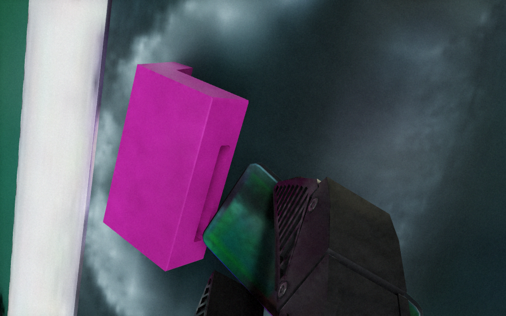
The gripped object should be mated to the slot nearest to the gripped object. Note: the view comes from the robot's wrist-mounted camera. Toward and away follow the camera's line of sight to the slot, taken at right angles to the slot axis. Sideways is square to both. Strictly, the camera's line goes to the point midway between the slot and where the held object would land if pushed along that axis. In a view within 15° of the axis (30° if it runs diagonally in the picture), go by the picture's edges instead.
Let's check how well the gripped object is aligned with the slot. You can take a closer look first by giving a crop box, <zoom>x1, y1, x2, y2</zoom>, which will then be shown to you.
<zoom>130, 80, 300, 250</zoom>
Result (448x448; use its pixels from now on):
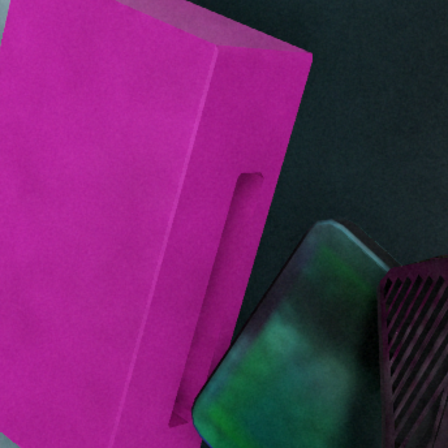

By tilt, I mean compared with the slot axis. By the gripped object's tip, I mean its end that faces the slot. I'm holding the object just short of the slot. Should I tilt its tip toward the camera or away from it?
Away from the camera.

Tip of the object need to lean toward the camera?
No

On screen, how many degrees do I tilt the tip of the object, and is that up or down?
13°, down

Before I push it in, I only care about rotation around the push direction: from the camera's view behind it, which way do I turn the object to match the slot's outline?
Counterclockwise

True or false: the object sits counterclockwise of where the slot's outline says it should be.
False.
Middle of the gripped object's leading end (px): (257, 314)
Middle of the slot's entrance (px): (215, 302)
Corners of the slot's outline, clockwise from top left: (239, 173), (265, 172), (194, 421), (167, 428)
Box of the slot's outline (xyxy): [167, 172, 265, 428]
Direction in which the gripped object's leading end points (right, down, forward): [-0.69, -0.62, 0.37]
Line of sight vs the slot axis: 55 degrees
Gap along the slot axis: 9.1 mm
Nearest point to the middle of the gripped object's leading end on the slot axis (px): (251, 324)
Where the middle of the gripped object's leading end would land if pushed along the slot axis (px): (221, 293)
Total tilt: 17 degrees
